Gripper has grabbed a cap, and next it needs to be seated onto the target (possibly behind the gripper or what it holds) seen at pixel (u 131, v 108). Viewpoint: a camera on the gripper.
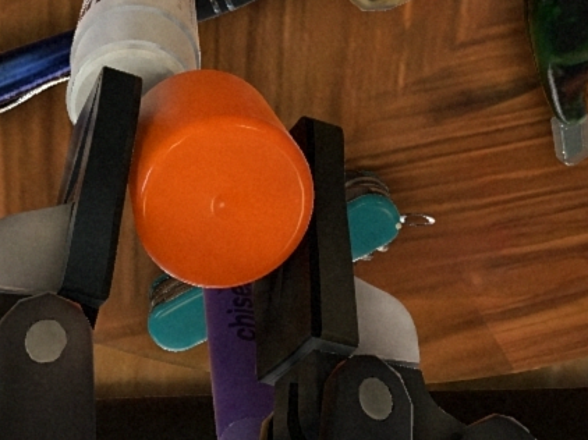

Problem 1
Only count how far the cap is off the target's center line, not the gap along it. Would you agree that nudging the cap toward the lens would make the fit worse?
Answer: No

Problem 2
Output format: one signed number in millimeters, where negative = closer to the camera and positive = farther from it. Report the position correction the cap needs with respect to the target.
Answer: -3

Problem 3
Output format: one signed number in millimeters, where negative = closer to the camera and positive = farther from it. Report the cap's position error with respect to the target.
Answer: 3

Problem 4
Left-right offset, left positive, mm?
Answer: -12 mm

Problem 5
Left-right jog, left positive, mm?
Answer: 12 mm

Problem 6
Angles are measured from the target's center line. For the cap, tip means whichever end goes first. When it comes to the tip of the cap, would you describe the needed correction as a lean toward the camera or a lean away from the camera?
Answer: Toward

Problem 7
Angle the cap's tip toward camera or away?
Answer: toward

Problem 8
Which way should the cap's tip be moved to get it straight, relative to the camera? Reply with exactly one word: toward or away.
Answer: toward

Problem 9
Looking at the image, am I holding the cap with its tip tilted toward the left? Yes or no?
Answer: Yes

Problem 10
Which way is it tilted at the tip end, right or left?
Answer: left

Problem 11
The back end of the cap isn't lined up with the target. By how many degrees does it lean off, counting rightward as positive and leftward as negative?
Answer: +7°
